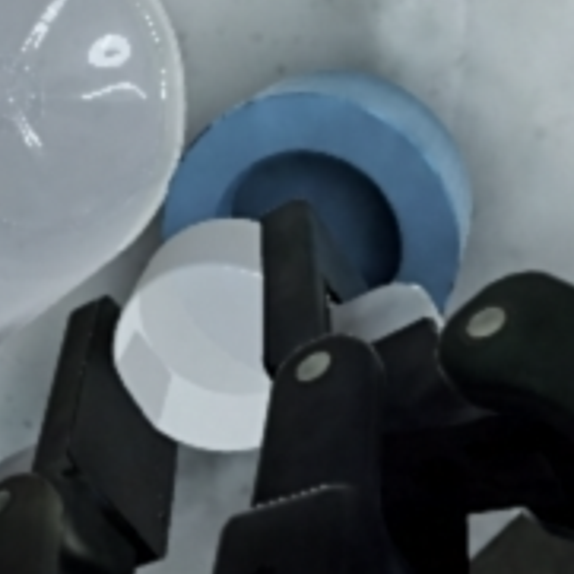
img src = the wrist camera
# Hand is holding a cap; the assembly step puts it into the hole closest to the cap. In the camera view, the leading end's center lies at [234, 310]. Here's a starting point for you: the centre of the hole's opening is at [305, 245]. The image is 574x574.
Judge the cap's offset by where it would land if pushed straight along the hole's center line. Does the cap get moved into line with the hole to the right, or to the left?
right
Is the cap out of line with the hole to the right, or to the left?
left
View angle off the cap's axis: 25°
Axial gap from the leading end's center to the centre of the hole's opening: 9.4 mm
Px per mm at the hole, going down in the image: 6.1
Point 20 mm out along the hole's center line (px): [272, 288]
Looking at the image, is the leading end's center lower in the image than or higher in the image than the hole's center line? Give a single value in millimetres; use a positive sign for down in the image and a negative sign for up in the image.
8.3
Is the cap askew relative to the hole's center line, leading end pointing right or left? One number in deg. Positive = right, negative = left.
-10
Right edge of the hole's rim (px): [402, 254]
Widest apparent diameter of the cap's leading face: 194 px
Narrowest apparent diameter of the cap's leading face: 174 px
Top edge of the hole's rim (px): [307, 150]
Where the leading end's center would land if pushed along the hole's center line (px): [251, 289]
